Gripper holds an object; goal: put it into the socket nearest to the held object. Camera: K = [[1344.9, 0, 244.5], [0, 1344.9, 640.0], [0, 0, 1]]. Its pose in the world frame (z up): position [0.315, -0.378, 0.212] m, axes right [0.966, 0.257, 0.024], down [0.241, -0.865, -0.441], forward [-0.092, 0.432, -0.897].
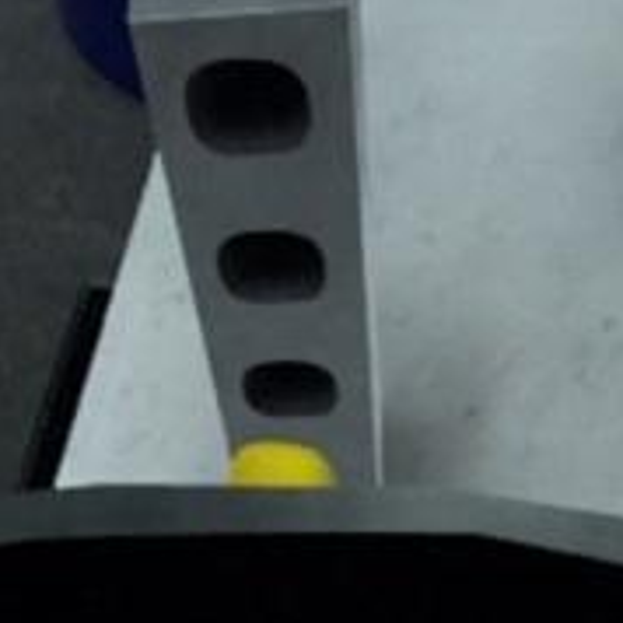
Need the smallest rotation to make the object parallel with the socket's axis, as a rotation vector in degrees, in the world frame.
[-4, -1, 3]
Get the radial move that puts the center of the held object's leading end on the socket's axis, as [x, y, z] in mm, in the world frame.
[-2.8, -0.6, -2.2]
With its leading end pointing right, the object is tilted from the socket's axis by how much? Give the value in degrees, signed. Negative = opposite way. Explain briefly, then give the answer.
Leading end at (286, 459)
10 mm back along its center line: (278, 531)
If it were straight, that would be at (283, 529)
The difference has a component of 4.5 px left
At about 8.32 px/mm, that's 4.5 / 8.32 = 0.5 mm
Its tail end leans asin(0.5 / 10) = 3° that way, so its leading end points right
Answer: +3
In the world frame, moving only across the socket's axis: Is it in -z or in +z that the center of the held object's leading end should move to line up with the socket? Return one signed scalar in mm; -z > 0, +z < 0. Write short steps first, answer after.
Move right ≈ -2.9 mm, along [0.98, 0.21, 0.02]
Move away from the camera ≈ 2.2 mm, along [0.02, 0.00, -1.00]
z: -2.9 × 0.02 + 2.2 × -1.0 = -2.3 mm
Answer: +2.3
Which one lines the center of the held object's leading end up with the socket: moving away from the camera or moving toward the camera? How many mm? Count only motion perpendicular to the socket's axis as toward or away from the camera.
Away, 2.2 mm
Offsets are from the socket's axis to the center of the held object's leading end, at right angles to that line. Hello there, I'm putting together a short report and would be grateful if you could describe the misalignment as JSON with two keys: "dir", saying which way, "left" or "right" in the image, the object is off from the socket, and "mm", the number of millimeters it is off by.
{"dir": "right", "mm": 2.9}
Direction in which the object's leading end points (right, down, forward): [0.10, -0.92, 0.38]
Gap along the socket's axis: 32.0 mm
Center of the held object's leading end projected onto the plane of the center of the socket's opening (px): (293, 259)
